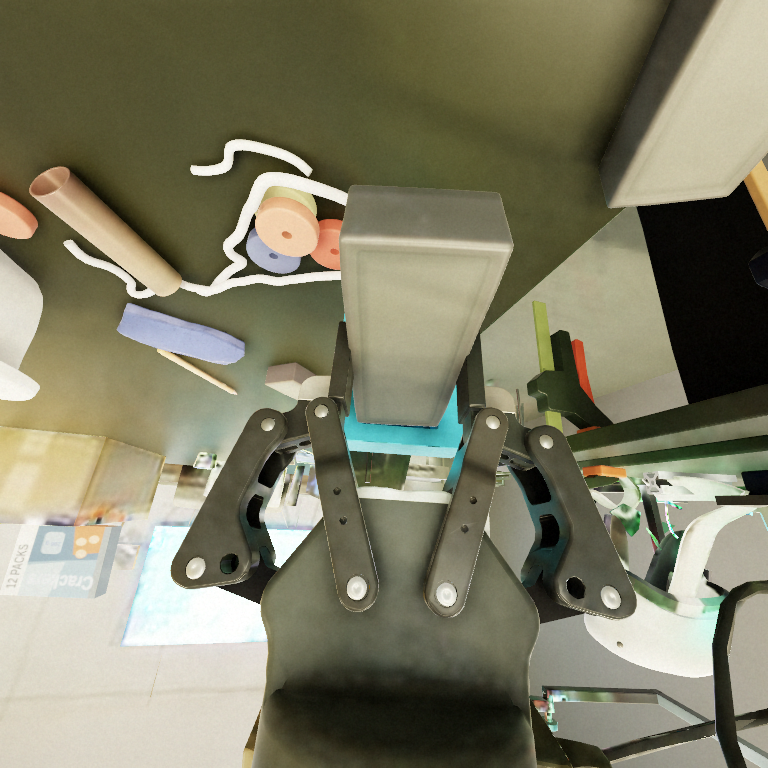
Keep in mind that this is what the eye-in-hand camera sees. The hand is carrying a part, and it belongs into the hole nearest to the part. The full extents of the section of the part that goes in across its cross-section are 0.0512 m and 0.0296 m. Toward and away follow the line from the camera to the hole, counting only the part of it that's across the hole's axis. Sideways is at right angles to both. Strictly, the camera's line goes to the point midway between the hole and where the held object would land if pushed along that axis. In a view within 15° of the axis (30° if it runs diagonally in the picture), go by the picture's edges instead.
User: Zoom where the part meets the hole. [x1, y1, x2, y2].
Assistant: [260, 160, 590, 490]
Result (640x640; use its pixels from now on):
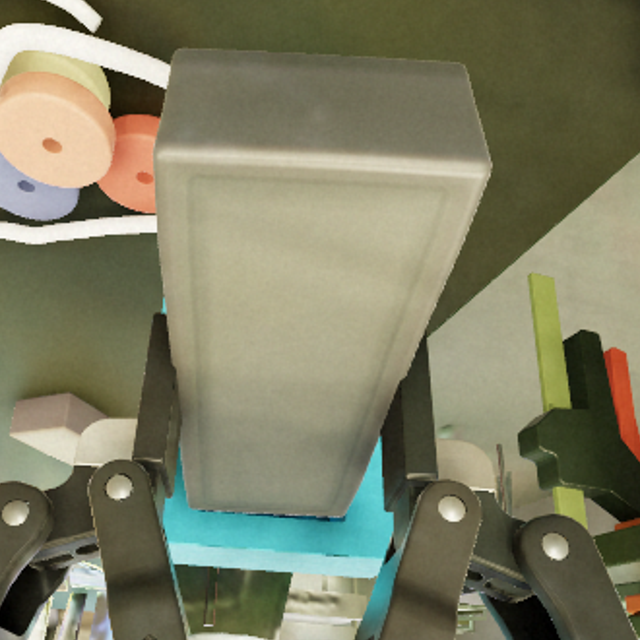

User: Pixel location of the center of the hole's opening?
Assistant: [271, 472]

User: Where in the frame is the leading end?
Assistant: [267, 474]

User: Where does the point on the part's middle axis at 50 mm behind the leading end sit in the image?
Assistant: [280, 385]

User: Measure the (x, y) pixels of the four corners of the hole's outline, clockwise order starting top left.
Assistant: [198, 424], [346, 437], [346, 523], [190, 510]

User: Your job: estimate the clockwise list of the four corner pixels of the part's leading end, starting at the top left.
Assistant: [195, 432], [341, 440], [344, 520], [187, 511]

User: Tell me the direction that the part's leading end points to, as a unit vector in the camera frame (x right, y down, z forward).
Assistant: [-0.03, 0.52, 0.85]

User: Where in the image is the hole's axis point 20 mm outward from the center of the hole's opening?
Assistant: [280, 453]

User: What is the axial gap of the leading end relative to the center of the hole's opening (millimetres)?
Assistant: 7 mm

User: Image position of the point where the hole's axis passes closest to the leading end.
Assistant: [273, 466]

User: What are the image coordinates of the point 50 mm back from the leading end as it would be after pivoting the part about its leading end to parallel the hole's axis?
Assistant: [293, 417]

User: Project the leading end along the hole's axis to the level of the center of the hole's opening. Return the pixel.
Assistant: [264, 480]

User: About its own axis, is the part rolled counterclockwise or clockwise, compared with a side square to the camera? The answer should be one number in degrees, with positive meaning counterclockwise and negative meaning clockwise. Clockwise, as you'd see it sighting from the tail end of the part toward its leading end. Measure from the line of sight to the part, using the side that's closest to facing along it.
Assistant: 6

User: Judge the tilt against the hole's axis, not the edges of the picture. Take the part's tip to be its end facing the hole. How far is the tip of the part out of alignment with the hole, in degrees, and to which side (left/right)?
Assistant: 8 degrees, right

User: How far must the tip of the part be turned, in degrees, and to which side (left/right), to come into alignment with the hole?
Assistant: 8 degrees, left

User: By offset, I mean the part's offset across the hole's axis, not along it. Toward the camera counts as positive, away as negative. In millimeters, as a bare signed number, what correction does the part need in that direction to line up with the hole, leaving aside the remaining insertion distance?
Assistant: -4

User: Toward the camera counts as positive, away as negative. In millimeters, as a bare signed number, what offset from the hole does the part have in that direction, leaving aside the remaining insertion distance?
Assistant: 4

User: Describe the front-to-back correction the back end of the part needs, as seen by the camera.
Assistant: Leaning toward the camera

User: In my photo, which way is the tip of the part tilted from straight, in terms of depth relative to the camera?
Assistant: Toward the camera
